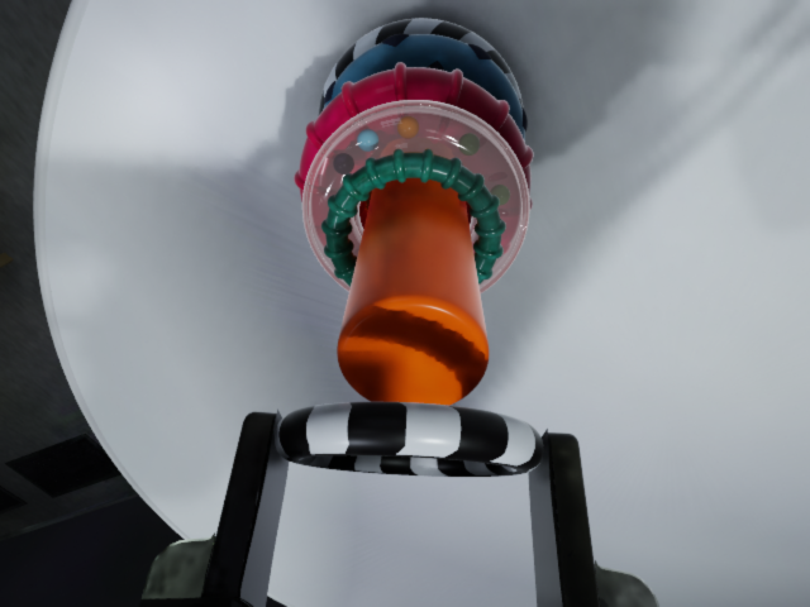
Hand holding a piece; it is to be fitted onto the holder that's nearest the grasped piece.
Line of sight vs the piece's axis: 81.0 degrees
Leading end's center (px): [410, 422]
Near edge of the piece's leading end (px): [409, 397]
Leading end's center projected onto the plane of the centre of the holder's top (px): [412, 363]
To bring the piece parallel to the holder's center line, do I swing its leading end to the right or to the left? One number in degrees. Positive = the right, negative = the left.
-1.1
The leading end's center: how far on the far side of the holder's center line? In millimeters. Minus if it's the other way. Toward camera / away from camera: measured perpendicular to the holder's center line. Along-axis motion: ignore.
-0.2
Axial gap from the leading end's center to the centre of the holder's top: 20.4 mm
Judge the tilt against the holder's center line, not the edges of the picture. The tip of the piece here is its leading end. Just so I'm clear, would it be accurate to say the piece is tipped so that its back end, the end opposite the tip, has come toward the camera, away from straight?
No
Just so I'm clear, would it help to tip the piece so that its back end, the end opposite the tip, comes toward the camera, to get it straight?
Yes
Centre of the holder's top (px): [412, 364]
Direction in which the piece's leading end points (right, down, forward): [0.06, -0.93, 0.35]
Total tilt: 33.3 degrees
